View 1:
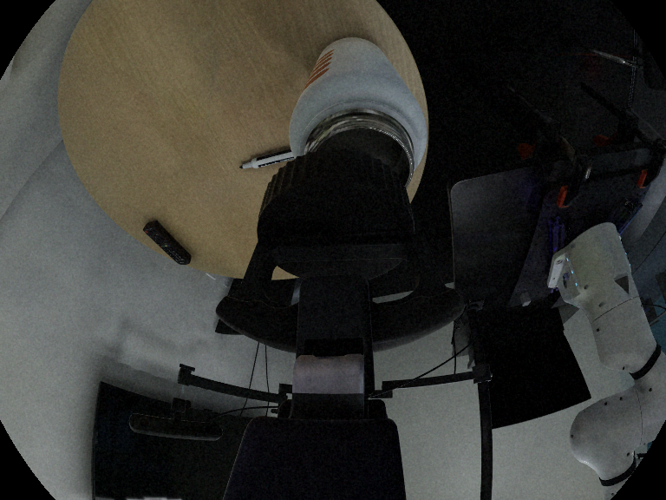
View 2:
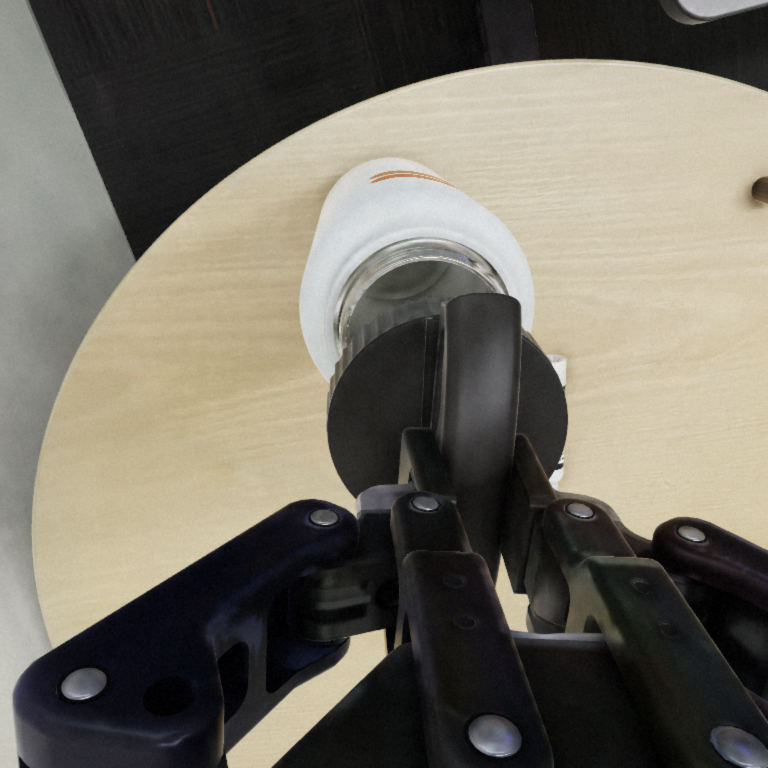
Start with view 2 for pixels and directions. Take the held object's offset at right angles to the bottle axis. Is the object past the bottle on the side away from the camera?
Yes
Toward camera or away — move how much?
12 mm toward the camera.
